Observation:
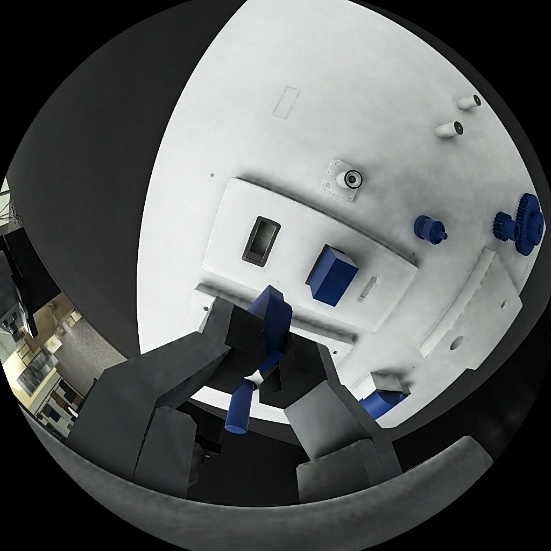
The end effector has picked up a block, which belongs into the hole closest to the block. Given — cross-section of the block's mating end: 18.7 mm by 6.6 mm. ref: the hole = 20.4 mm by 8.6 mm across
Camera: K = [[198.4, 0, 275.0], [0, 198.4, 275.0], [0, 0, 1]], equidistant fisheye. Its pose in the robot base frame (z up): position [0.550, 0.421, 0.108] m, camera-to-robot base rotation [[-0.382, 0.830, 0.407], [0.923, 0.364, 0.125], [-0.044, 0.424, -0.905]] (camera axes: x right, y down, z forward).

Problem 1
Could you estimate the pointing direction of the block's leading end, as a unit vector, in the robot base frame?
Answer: [0.05, -0.09, -0.99]
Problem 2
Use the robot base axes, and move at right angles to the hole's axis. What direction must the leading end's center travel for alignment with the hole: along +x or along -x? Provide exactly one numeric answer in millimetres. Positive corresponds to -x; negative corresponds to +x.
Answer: 14.8
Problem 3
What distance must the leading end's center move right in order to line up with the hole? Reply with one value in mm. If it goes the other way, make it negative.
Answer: -7.5
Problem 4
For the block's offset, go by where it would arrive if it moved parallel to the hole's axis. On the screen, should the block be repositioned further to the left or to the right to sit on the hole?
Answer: It should be repositioned further to the left.
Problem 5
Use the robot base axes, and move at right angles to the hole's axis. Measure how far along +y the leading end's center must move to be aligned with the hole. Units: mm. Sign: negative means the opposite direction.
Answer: -9.2
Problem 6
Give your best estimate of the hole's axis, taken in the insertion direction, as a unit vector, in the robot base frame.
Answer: [0.00, 0.00, -1.00]
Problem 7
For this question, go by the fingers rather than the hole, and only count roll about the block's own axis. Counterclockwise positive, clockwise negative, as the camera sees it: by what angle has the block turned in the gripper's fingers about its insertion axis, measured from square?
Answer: -7°
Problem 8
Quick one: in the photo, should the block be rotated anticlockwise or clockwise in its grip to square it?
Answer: It should be rotated anticlockwise in its grip.
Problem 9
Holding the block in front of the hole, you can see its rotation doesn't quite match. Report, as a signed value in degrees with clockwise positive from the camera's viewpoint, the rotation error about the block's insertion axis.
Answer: +17 degrees
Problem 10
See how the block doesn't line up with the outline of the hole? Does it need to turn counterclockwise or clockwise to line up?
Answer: counterclockwise
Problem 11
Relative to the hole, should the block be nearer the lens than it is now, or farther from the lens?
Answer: Nearer
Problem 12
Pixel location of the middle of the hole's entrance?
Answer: (260, 242)
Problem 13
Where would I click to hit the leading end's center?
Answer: (261, 305)
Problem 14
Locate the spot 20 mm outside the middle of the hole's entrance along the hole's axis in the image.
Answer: (254, 255)
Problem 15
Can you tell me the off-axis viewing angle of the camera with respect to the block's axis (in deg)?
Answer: 33
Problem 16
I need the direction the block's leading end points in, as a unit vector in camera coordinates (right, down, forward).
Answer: [-0.06, -0.41, 0.91]
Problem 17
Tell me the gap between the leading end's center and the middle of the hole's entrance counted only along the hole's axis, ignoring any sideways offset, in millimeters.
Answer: 28.9
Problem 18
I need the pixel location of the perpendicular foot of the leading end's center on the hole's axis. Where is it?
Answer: (251, 264)
